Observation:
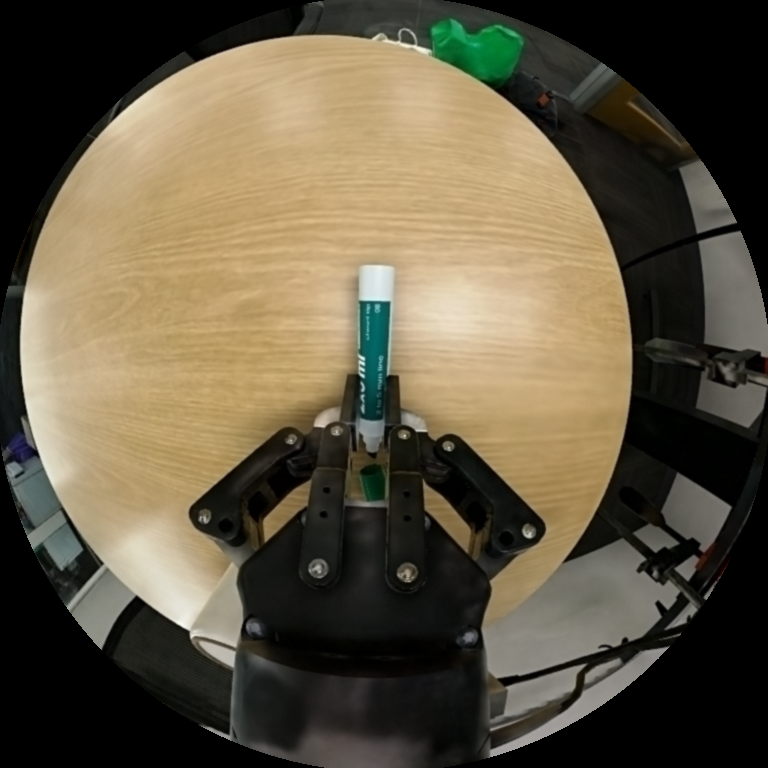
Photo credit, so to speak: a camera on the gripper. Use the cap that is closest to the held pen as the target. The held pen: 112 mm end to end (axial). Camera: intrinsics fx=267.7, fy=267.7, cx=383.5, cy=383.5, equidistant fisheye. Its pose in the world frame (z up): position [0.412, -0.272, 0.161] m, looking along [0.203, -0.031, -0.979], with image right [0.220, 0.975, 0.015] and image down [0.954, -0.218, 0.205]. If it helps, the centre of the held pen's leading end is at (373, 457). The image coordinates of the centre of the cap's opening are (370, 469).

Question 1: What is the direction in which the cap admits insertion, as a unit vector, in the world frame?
[1.00, 0.00, 0.00]
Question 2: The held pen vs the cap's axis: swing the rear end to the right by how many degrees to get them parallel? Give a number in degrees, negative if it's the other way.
-13
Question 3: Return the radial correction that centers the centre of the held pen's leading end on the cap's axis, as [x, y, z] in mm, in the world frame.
[0.0, -4.0, 0.3]
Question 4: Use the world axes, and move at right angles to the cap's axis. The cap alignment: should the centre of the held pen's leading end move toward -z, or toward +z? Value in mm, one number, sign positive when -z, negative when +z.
-0.3
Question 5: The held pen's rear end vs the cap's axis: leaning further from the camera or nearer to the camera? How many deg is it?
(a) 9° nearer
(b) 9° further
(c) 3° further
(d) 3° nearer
a
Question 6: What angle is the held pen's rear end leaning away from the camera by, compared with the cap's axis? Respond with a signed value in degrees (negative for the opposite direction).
-9
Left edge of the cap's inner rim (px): (360, 472)
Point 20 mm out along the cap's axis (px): (362, 442)
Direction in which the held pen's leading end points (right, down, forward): [-0.04, 0.95, 0.32]
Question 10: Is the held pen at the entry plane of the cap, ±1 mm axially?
No
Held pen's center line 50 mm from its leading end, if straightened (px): (353, 381)
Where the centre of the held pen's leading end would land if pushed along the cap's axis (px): (376, 468)
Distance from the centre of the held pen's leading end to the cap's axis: 4.0 mm
